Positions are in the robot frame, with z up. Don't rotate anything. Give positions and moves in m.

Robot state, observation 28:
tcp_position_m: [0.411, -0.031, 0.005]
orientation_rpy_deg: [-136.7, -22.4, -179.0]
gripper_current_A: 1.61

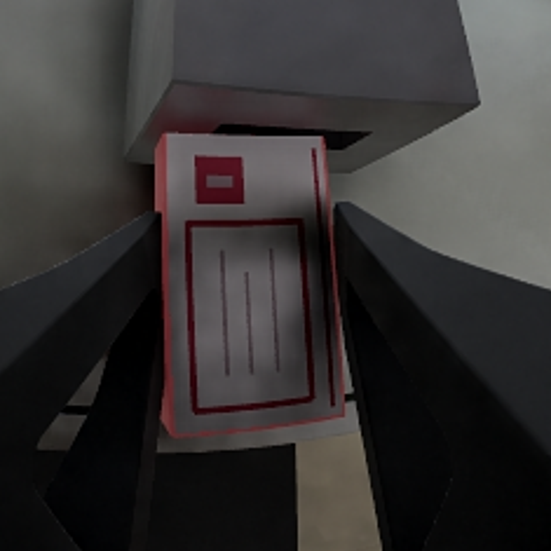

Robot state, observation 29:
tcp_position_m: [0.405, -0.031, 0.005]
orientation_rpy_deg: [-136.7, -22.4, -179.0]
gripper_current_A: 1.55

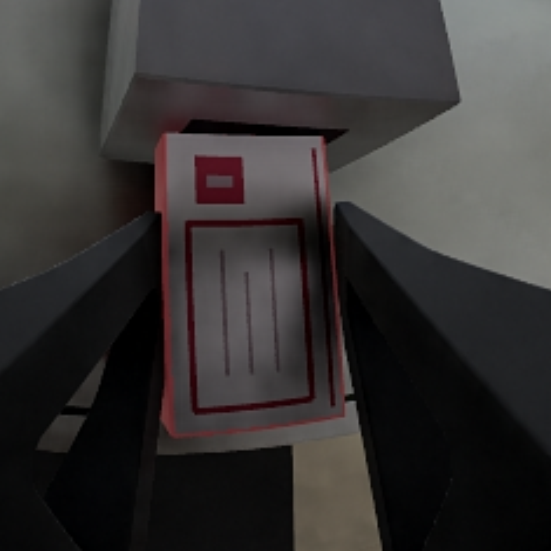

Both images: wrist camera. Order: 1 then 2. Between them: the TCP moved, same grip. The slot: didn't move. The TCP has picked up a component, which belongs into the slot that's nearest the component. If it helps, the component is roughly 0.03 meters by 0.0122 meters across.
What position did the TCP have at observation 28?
[0.411, -0.031, 0.005]
